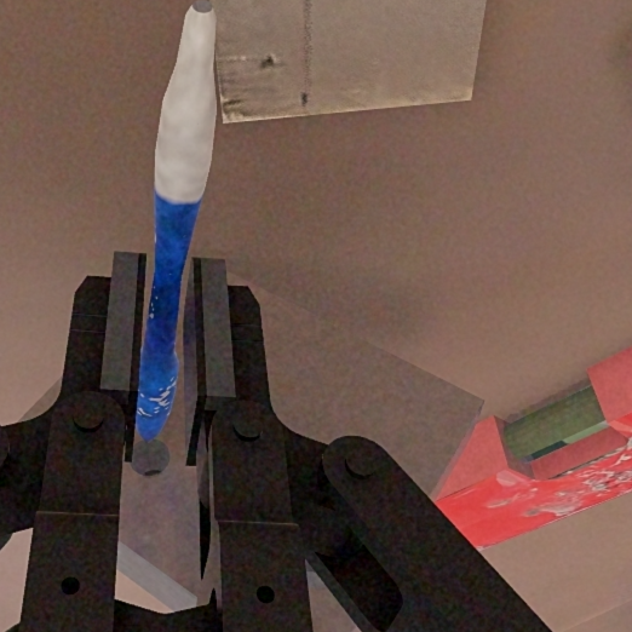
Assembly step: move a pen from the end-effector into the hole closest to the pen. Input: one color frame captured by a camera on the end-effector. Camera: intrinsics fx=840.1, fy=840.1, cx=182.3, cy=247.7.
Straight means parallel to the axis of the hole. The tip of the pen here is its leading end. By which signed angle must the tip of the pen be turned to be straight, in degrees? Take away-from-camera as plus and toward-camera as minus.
-8.5°
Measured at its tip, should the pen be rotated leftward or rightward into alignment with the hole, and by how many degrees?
Rightward, 6.6°
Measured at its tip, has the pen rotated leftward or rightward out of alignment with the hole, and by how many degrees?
Leftward, 6.6°
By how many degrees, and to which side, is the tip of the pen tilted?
6.6° to the left
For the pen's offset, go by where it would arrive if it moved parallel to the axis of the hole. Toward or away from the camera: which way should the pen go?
Toward the camera
